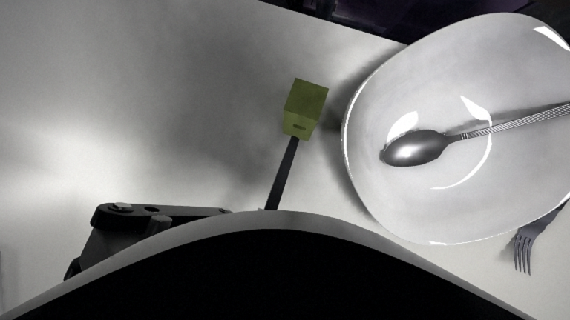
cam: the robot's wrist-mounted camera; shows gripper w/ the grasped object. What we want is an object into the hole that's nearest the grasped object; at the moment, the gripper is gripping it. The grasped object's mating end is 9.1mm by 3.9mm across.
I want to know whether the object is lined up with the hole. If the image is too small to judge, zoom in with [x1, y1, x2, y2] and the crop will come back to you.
[240, 80, 340, 180]
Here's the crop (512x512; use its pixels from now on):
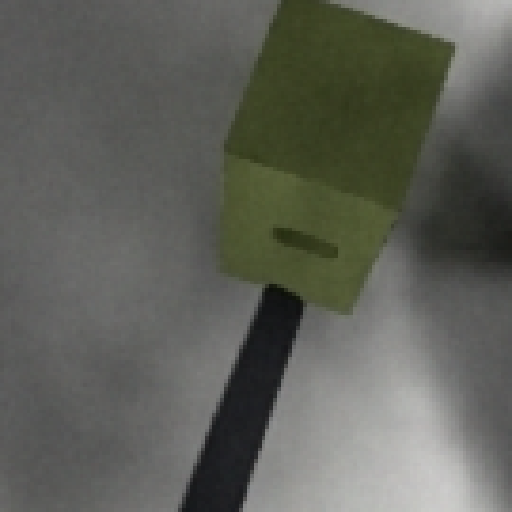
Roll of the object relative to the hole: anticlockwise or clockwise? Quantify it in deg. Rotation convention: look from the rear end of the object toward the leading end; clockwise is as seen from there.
Hard to tell from this view: somewhere between 46 degrees clockwise and 9 degrees clockwise. I'd look again from closer, or from another side.
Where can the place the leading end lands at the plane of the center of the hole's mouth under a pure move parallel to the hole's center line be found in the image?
(304, 242)
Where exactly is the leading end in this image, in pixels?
(287, 291)
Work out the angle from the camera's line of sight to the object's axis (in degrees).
64 degrees
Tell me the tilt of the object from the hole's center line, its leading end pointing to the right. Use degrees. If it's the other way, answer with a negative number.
0
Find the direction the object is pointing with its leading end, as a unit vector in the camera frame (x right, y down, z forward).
[0.32, -0.90, 0.30]
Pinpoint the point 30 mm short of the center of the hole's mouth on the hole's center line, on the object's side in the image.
(254, 383)
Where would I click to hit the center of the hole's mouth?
(304, 242)
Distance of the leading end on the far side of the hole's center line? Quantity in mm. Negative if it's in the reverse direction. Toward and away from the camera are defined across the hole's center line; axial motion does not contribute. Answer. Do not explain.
0
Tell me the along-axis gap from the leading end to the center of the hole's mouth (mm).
11 mm
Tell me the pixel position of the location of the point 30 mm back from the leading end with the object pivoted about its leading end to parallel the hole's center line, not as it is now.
(234, 435)
